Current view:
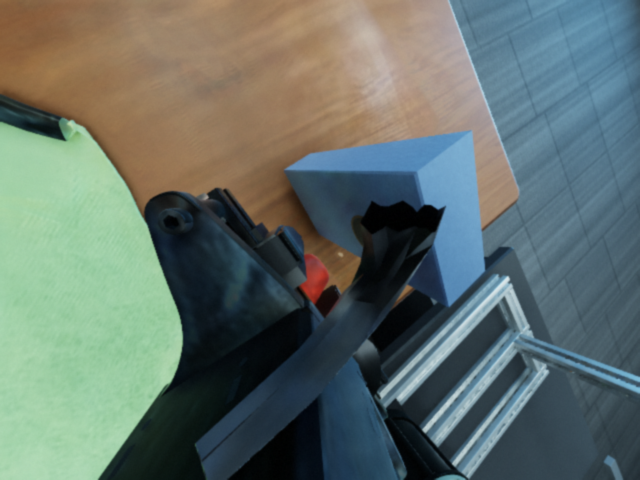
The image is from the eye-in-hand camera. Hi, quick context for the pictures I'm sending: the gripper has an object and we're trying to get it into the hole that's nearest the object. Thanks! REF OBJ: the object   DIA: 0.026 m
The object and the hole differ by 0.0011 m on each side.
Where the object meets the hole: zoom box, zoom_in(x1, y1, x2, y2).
zoom_in(280, 170, 440, 330)
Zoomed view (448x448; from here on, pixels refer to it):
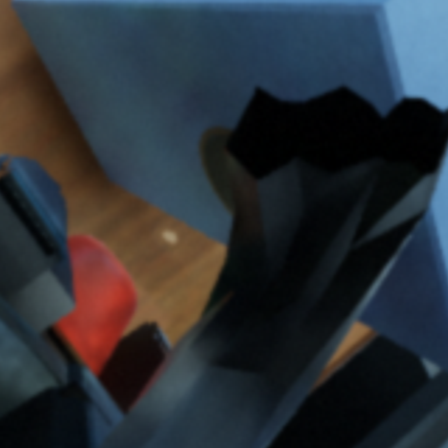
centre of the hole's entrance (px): (257, 198)
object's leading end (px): (116, 263)
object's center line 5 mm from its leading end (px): (95, 280)
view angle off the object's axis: 80 degrees
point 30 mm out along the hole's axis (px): (127, 303)
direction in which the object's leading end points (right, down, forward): [0.77, -0.59, 0.24]
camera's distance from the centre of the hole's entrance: 11.2 cm
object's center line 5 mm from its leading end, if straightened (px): (95, 280)
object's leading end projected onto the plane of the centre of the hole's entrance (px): (224, 179)
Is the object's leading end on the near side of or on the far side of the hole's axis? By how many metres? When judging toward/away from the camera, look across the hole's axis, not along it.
far side, 0.006 m
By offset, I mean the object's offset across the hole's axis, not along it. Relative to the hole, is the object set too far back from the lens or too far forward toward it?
Too far back from the lens, 6 mm.
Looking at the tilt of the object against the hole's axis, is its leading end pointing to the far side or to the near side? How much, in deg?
far side, 1 degree
